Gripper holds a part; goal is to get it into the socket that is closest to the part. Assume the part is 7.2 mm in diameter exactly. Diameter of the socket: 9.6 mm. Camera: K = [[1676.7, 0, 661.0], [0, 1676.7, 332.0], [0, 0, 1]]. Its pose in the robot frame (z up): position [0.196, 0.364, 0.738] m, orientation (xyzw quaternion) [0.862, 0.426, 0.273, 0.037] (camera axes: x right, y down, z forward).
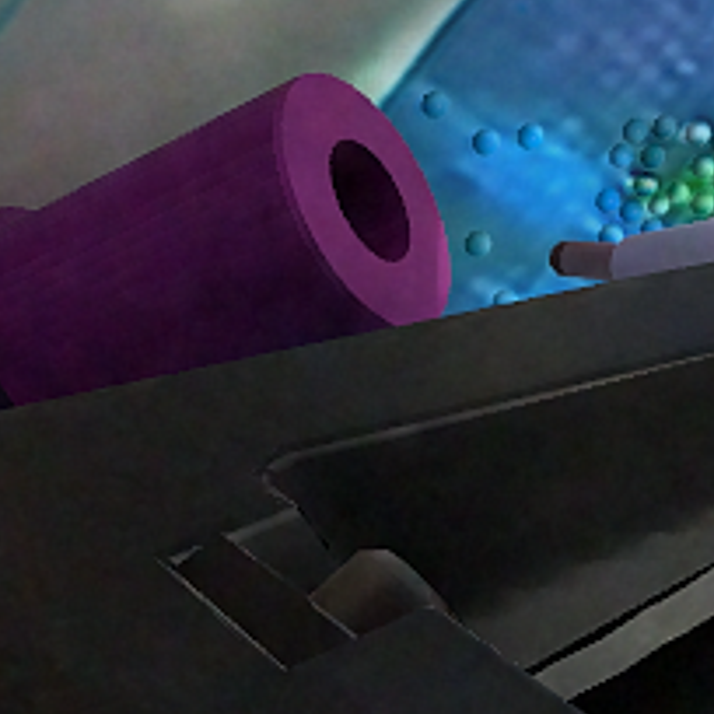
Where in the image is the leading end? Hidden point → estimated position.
[558, 258]
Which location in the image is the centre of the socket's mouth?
[371, 200]
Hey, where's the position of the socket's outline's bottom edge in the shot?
[399, 260]
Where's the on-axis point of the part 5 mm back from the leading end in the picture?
[616, 262]
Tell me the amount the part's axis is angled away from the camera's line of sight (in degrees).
50
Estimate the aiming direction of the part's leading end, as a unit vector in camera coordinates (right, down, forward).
[-0.80, -0.08, 0.59]
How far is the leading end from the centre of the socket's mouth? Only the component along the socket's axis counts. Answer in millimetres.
13 mm
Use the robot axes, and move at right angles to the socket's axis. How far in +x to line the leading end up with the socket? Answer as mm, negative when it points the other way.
-7
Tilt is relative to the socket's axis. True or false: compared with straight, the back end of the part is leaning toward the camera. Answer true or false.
true
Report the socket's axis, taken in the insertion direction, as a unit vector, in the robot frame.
[0.00, -0.83, -0.56]
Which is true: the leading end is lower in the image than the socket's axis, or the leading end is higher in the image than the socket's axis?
lower
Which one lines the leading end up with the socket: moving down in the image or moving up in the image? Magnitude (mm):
9 mm up
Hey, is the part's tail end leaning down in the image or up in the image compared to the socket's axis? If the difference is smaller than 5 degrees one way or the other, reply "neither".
down
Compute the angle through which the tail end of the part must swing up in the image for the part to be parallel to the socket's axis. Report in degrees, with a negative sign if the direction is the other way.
+20
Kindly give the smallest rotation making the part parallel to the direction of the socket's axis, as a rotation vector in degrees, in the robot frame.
[-28, -5, 8]
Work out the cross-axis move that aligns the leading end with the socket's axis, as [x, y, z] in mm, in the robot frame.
[-6.9, 3.8, -5.6]
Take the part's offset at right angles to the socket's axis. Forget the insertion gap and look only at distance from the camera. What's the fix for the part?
Move it away from the camera.
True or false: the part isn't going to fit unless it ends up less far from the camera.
False
